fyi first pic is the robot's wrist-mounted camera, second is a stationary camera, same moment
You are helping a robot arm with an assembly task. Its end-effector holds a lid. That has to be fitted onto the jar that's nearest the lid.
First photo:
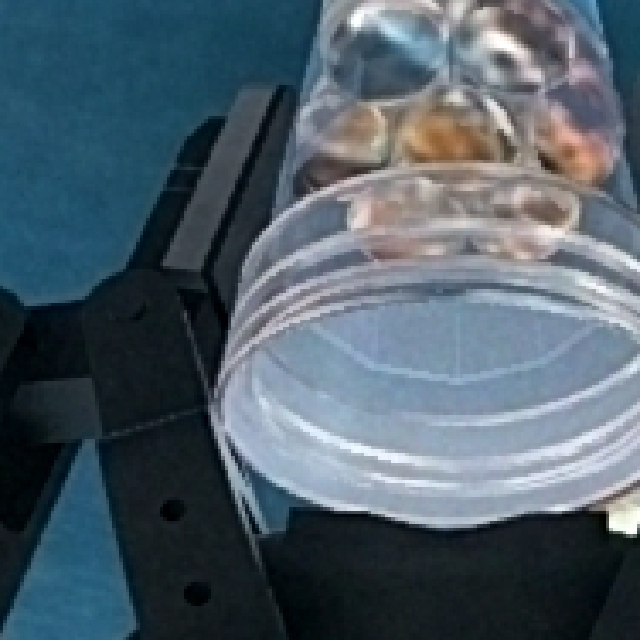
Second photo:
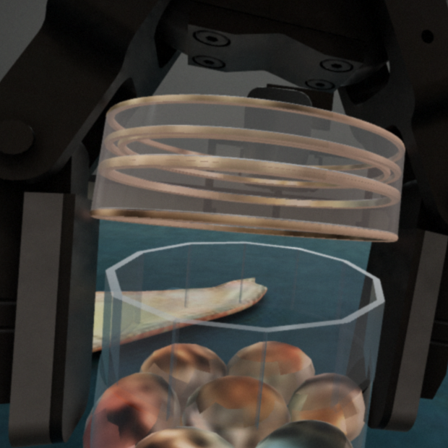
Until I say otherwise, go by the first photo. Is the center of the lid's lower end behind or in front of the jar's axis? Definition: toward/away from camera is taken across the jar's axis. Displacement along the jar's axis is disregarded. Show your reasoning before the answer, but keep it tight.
The first photo: leading end at x=460, y=311, jar at x=455, y=248
The second photo: leading end at x=252, y=231, jar at x=253, y=275
Let g be the gap along the axis, d the offset away from the first photo's camera, and s the offset to the right in the first photo
s ≈ 0.4 mm
In the first photo it looks 8.0 mm out along the axis: 0.6 g + 0.8 d = 8.0
In the second photo it looks 8.1 mm out along the axis: 0.95 g + 0.3 d - 0.03 s = 8.1
Solving: g = 7.1 mm, d = 4.7 mm
=> behind
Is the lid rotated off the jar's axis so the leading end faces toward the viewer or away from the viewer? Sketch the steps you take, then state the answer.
If it were straight, the lid would be seen about 40° from end-on
It's seen about 54° from end-on
Its rear end leans 54 - 40 = 14° away from the viewer, so its leading end points toward the viewer
=> toward
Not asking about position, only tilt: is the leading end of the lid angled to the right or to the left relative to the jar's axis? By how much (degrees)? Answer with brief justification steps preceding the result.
Leading end at x=460, y=311
10 mm back along its center line: x=459, y=378
If it were straight, that would be at x=461, y=365
The difference has a component of 2.1 px to the left
At about 8.52 px/mm, that's 2.1 / 8.52 = 0.2 mm
Its rear end leans asin(0.2 / 10) = 1° that way, so its leading end points to the right
=> right, 1°
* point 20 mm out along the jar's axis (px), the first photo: x=457, y=353
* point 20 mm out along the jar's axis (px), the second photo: x=263, y=166
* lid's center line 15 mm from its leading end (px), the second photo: x=259, y=153
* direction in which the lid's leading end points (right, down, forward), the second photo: [-0.08, 0.99, -0.09]
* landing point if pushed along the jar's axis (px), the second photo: x=249, y=267
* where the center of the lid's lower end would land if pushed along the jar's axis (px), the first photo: x=459, y=276
